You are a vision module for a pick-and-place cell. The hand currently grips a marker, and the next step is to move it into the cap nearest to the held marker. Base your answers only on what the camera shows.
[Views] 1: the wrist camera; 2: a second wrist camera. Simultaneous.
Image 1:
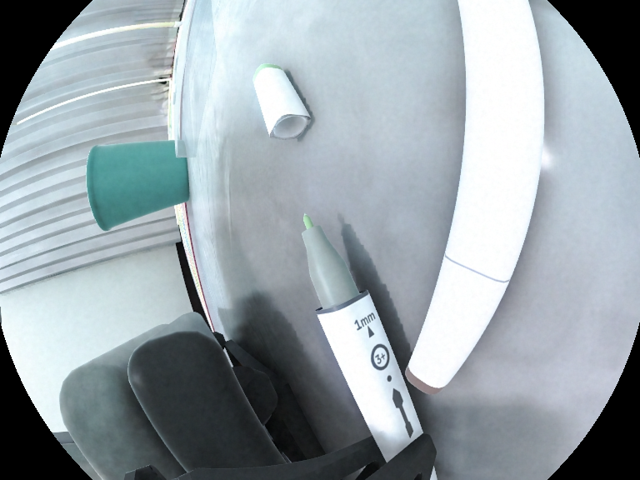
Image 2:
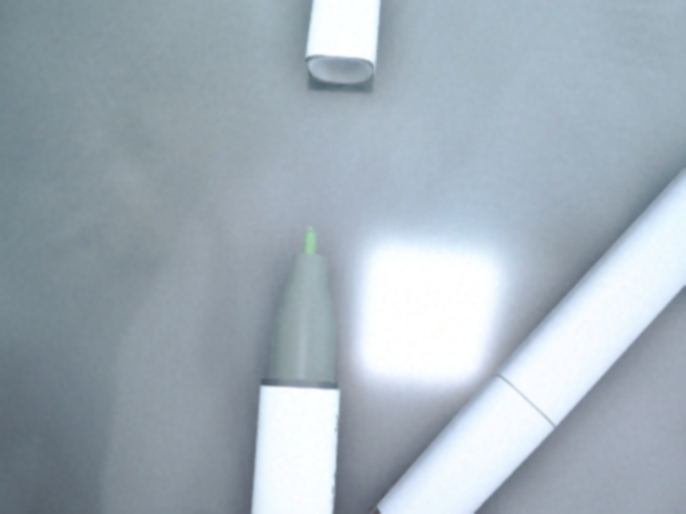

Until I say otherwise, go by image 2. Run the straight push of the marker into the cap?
No. Swing the marker's rear end 2° to the left, pivoting on its leading end. Shift the marker 2.6 mm to the right and 6.3 mm further from the camera. Then slide it straight in.

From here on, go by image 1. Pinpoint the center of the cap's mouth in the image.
[290, 127]

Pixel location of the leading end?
[304, 213]

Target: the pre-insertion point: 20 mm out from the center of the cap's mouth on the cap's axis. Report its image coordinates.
[308, 170]

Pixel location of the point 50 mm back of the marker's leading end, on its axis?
[365, 357]

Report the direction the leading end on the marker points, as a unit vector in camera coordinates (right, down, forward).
[-0.38, -0.91, 0.17]

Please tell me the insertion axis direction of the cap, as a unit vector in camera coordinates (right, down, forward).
[-0.36, -0.92, 0.14]

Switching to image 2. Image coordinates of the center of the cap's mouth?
[340, 71]

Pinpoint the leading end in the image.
[310, 225]

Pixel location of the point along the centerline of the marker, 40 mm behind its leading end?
[297, 437]

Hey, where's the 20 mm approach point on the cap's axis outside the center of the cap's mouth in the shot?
[330, 163]

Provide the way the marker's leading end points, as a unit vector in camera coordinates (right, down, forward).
[0.05, -0.98, 0.17]

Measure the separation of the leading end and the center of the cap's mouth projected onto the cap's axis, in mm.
34.7 mm

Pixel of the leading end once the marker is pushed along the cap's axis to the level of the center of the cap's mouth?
[328, 57]

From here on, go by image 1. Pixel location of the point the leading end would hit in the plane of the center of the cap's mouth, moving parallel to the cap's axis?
[273, 130]
